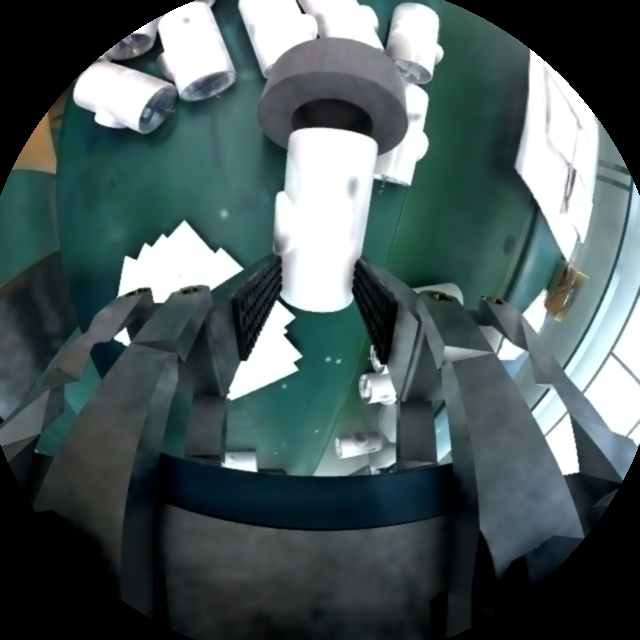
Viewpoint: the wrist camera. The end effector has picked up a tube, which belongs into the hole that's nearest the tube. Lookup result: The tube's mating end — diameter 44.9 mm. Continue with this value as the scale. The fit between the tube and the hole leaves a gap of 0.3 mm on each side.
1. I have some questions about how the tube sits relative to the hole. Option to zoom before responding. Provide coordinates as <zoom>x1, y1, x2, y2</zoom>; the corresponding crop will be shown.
<zoom>180, 30, 570, 420</zoom>
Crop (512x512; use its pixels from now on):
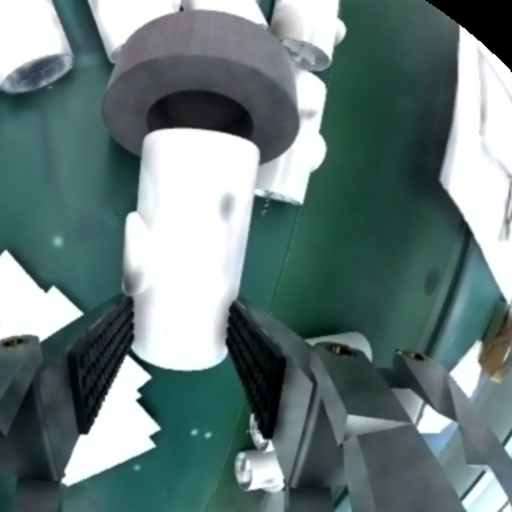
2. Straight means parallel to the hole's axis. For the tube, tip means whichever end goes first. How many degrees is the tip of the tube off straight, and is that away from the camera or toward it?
27°, toward the camera
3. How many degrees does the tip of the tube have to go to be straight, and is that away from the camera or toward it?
27°, away from the camera
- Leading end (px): (202, 139)
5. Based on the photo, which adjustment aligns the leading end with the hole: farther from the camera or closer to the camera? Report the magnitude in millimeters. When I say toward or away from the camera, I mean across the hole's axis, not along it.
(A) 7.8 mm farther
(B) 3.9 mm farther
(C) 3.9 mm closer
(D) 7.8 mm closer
A
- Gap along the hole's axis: 14.5 mm
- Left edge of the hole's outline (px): (145, 122)
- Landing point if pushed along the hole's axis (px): (205, 114)
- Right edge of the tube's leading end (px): (258, 148)
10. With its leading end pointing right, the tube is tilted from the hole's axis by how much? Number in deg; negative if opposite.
0
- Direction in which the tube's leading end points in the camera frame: [0.10, -0.83, -0.55]
